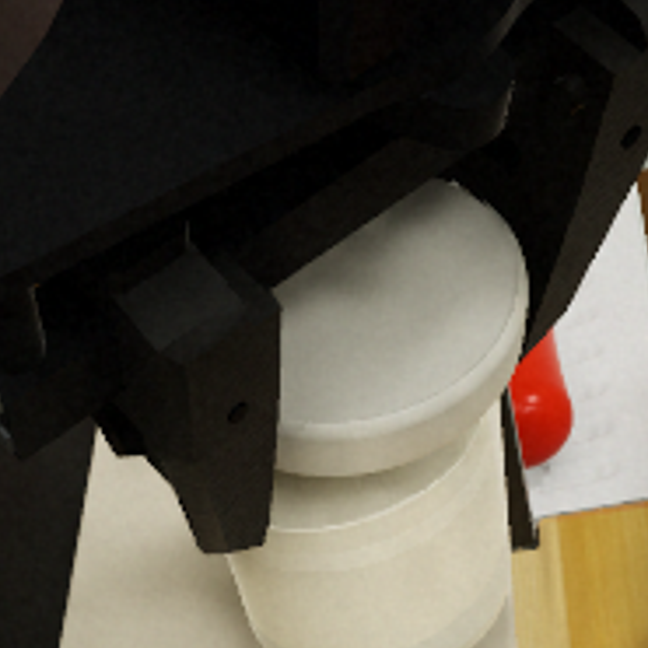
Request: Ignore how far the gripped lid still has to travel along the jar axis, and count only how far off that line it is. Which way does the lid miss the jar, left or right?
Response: right

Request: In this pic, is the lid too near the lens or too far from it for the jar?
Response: Too far

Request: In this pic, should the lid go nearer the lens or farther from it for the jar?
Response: Nearer

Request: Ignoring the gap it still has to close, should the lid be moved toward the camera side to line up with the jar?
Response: Yes

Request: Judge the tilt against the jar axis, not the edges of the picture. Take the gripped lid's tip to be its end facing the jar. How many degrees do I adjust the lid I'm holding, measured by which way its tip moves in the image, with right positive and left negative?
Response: 8°

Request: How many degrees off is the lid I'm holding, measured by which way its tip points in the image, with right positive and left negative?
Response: -8°

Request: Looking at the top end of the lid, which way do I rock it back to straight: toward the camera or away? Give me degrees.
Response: Away from the camera, 12°

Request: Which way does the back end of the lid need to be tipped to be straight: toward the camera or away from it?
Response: The back end needs to be tipped away from the camera.

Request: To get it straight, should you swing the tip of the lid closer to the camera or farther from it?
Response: closer
